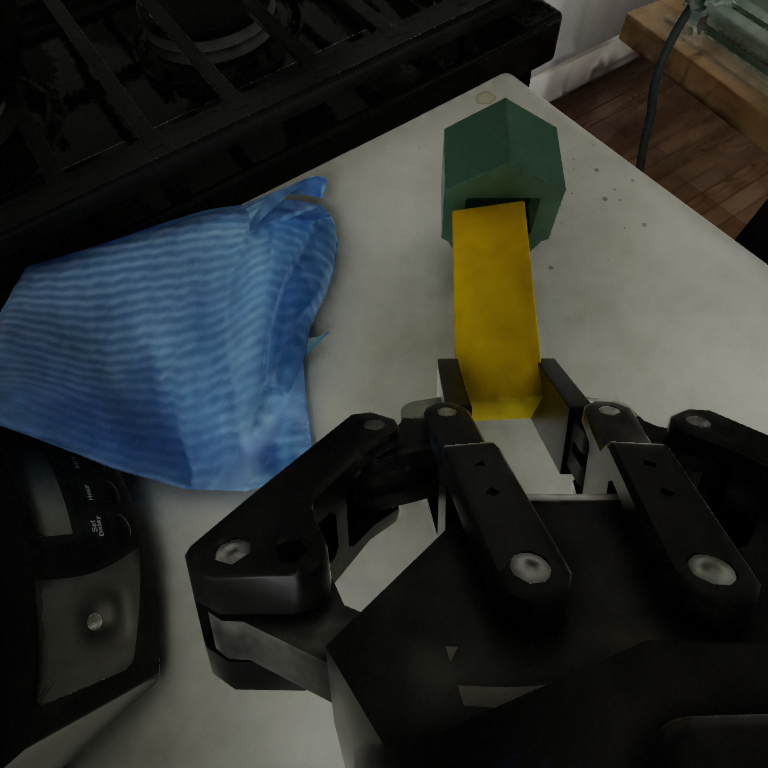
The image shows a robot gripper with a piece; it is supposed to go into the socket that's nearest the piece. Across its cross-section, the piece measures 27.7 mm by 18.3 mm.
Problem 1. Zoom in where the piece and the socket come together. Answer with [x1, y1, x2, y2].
[290, 120, 670, 500]
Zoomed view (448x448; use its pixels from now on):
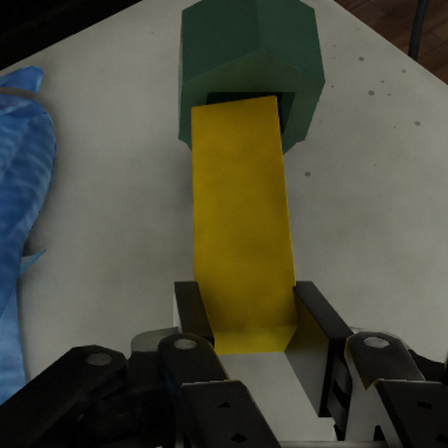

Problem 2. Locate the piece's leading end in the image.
[234, 119]

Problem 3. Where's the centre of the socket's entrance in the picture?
[247, 113]

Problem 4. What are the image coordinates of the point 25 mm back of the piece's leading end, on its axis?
[237, 177]

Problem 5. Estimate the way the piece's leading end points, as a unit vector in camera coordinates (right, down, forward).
[0.05, -0.90, 0.44]

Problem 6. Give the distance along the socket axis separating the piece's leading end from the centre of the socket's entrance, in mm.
2

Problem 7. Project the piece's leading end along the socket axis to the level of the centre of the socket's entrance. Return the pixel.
[234, 114]

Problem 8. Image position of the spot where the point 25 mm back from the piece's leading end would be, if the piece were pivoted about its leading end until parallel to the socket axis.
[237, 177]

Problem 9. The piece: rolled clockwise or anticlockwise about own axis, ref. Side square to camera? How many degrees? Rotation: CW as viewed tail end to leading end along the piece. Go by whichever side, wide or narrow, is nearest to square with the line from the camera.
1° anticlockwise

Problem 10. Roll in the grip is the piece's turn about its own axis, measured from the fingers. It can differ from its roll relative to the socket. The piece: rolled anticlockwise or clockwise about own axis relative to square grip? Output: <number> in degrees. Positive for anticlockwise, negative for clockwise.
11

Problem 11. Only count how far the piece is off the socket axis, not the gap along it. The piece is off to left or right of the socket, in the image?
Left

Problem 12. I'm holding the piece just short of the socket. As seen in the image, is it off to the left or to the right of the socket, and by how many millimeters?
To the left, 4 mm

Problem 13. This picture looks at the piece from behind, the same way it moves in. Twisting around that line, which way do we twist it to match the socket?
Clockwise.

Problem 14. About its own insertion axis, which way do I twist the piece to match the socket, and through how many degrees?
Clockwise, through 11 degrees.

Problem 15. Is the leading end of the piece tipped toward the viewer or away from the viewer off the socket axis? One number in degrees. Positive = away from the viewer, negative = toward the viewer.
0

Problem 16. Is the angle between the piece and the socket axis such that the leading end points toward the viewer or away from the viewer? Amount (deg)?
0°
